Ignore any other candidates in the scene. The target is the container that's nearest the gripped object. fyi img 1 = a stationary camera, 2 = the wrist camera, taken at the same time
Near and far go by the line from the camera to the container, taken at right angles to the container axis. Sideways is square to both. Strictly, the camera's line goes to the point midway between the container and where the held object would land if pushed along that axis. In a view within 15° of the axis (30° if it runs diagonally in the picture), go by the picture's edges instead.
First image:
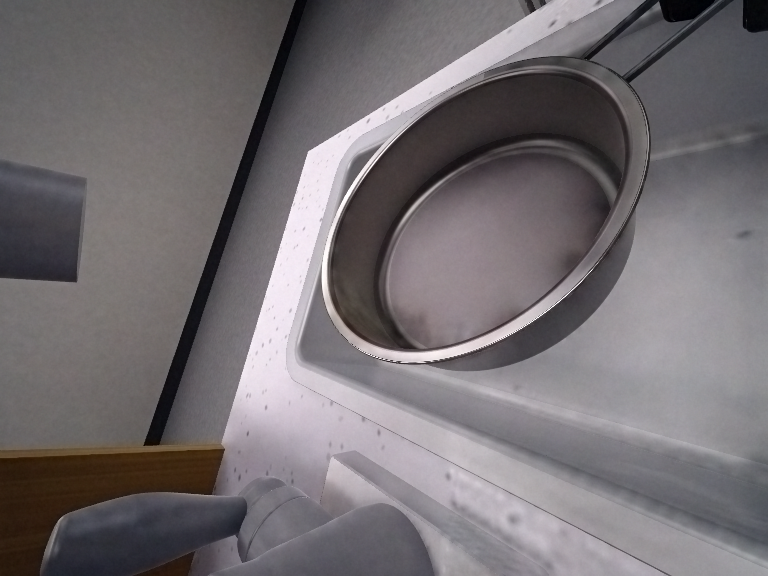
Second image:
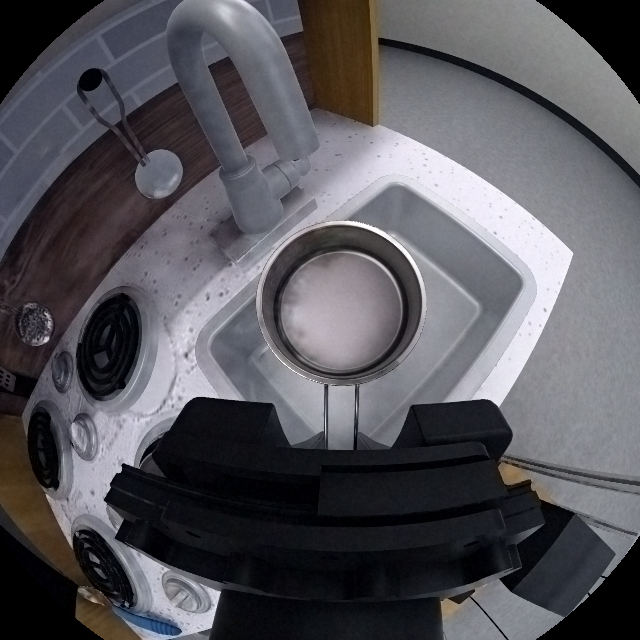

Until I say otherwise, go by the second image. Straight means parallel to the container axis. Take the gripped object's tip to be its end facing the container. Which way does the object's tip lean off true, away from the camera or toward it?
Away
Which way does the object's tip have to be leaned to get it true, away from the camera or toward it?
Toward
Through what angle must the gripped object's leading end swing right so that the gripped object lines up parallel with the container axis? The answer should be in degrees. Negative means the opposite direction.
+4
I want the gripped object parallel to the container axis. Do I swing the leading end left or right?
right
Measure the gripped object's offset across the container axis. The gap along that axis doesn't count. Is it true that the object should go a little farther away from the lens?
Yes
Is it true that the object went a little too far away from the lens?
No
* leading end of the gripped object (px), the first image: (477, 248)
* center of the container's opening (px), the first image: (458, 235)
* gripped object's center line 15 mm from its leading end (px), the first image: (457, 225)
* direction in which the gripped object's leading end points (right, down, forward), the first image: [0.63, 0.41, 0.66]
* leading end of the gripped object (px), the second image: (341, 308)
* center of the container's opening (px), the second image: (379, 309)
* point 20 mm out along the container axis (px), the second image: (382, 299)
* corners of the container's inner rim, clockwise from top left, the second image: (202, 345), (395, 178), (528, 279), (338, 504)
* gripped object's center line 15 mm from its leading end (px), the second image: (341, 302)
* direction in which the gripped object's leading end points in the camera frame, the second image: [0.07, 0.19, 0.98]
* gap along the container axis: 19.0 mm
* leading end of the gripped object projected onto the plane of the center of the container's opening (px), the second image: (342, 317)
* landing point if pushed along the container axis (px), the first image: (502, 265)
